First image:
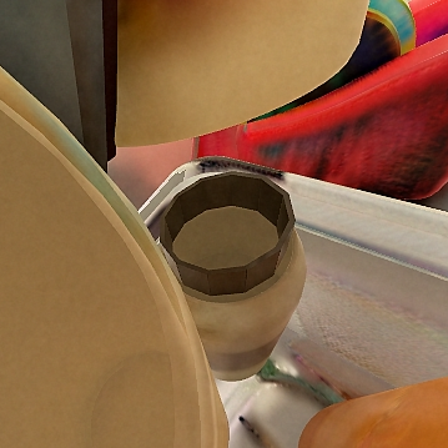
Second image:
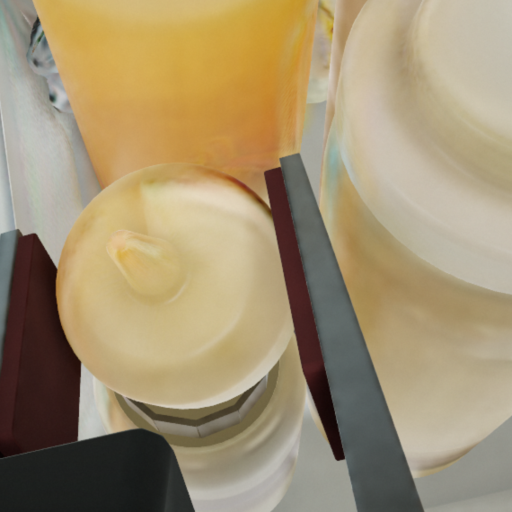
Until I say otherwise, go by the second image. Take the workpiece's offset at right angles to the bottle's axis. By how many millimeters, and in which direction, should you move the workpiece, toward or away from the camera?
1 mm away from the camera
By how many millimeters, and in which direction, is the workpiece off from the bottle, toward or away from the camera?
1 mm toward the camera
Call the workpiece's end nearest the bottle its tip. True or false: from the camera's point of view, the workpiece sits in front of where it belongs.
True
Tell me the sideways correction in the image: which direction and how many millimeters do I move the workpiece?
Left, 3 mm
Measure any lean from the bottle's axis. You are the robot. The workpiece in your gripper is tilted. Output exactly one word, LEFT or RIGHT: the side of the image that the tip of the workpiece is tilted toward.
RIGHT
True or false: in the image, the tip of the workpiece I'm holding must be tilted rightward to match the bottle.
False
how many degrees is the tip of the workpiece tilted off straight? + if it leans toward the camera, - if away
-7°
